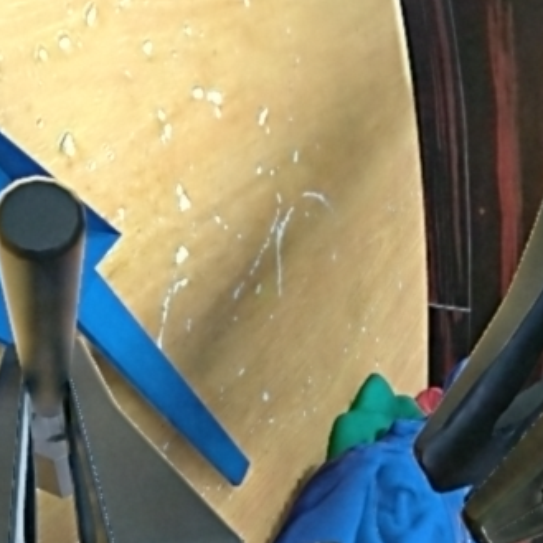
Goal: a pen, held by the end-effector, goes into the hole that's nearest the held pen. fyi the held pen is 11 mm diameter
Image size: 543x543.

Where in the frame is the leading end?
(48, 400)
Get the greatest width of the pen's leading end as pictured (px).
38 px
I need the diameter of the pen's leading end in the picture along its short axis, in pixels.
36 px
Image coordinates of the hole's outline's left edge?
(31, 428)
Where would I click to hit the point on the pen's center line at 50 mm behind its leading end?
(46, 360)
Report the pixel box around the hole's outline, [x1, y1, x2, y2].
[32, 406, 80, 442]
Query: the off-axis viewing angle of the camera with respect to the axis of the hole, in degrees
45°
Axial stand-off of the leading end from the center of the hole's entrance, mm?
9.3 mm
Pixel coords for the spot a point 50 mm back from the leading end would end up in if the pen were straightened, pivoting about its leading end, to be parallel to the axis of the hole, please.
(20, 252)
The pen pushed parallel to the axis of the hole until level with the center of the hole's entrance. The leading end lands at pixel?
(53, 422)
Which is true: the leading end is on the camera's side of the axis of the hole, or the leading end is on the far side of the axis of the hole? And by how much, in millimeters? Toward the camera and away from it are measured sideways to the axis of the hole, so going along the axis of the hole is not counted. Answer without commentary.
far side, 0.9 mm
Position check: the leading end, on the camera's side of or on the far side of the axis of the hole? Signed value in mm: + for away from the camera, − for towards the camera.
0.9
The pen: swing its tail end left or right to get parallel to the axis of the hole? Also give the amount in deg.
left, 1°
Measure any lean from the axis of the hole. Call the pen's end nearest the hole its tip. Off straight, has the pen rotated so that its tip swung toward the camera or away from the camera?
Away from the camera
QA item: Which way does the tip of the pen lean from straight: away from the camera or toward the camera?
The tip leans 37° away from the camera.
